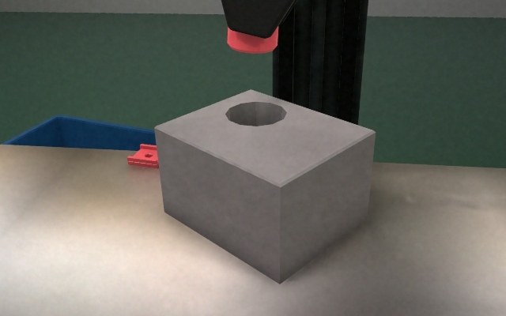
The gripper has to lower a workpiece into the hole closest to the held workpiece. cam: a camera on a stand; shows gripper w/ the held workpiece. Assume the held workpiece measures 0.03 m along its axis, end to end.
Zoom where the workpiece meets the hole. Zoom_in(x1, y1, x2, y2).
zoom_in(180, 0, 340, 160)
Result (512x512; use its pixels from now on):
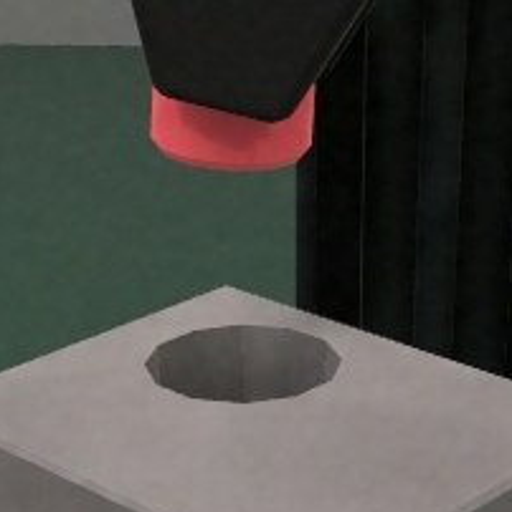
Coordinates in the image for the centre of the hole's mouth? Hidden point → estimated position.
[243, 361]
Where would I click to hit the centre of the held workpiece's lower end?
[230, 149]
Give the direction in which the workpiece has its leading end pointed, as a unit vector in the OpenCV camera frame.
[-0.05, 0.88, 0.47]
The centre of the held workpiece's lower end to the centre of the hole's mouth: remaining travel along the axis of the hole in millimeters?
22.1 mm
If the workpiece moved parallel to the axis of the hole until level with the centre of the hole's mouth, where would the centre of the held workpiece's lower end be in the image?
[234, 335]
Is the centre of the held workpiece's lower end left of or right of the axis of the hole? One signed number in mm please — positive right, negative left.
-0.9
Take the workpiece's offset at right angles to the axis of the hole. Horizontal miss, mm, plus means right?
-0.9 mm
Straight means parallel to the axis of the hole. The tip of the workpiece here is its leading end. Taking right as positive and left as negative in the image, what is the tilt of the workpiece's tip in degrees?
-4°
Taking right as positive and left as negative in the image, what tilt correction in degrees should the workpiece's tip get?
4°
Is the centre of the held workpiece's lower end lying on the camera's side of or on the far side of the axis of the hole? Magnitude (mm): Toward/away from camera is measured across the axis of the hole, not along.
7.8 mm to the far side
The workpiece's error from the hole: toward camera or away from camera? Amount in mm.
Away from camera, 7.8 mm.
